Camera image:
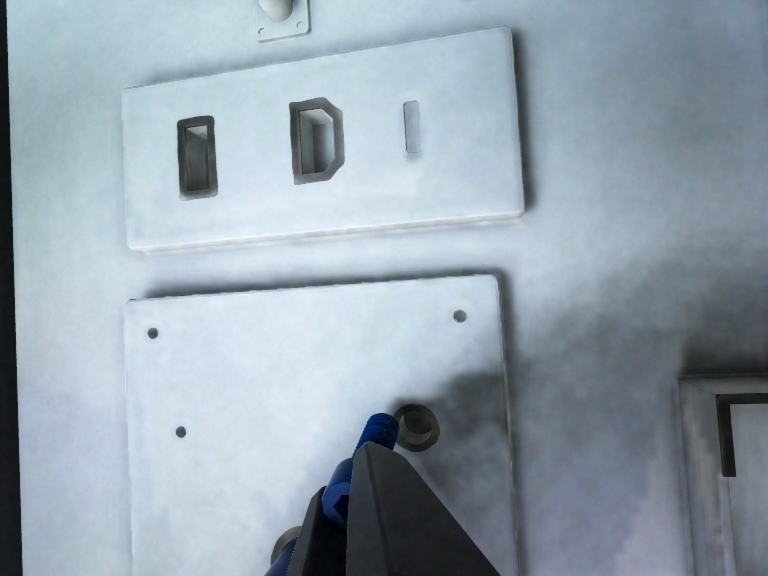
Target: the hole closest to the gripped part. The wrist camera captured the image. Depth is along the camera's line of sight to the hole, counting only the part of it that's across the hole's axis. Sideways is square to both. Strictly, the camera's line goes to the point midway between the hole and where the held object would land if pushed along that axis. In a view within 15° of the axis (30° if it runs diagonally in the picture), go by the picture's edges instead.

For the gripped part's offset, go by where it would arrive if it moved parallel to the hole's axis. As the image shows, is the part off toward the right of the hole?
No
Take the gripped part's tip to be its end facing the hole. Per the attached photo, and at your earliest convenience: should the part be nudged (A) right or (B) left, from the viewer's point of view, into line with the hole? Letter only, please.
A
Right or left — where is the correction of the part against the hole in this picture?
Right
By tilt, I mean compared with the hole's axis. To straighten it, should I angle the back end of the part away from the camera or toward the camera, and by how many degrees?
Toward the camera, 17 degrees
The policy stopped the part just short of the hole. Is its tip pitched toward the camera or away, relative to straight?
Its tip is pitched toward the camera.
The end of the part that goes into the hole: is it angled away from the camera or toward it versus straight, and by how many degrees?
Toward the camera, 17°
